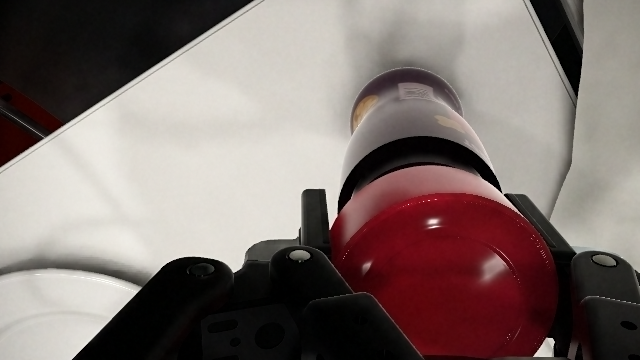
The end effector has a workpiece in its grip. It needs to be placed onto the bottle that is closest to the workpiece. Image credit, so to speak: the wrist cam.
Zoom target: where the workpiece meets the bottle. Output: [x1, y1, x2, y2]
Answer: [270, 60, 570, 360]
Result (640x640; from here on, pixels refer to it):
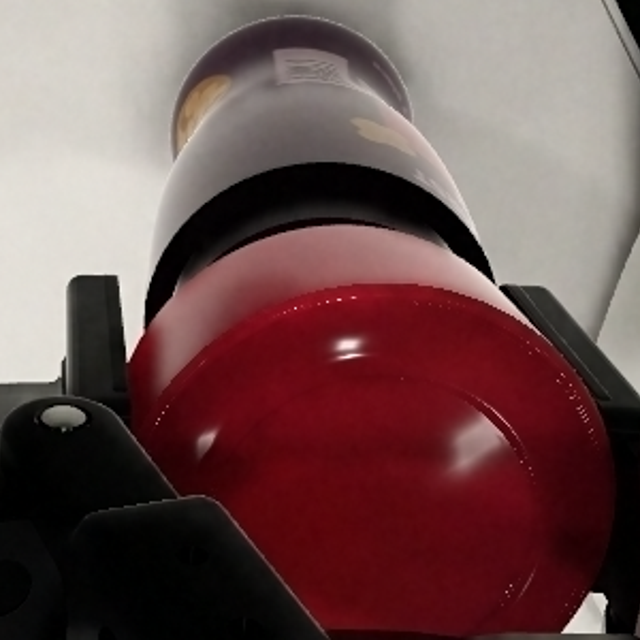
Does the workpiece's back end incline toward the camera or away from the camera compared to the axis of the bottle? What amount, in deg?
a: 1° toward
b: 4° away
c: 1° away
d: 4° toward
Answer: d
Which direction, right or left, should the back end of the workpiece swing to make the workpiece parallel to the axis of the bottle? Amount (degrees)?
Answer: 7° left
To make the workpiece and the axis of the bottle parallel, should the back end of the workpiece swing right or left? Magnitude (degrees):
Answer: 7° left
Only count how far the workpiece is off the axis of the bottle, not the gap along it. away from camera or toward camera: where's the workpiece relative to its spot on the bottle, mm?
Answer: toward camera, 3.3 mm
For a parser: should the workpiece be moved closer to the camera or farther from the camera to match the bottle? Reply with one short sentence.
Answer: It should be moved farther from the camera.
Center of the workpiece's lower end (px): (329, 431)
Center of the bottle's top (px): (325, 366)
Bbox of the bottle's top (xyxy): [165, 217, 488, 503]
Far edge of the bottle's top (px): (344, 503)
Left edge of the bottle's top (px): (165, 387)
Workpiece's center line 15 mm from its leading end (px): (356, 493)
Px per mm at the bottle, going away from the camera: 6.8
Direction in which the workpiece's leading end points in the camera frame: [-0.02, -0.30, 0.95]
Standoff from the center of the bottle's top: 2.27 cm
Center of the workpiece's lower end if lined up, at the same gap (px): (338, 456)
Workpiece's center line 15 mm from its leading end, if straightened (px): (339, 503)
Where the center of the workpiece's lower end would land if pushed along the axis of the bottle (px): (317, 344)
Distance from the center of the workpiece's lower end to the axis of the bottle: 0.34 cm
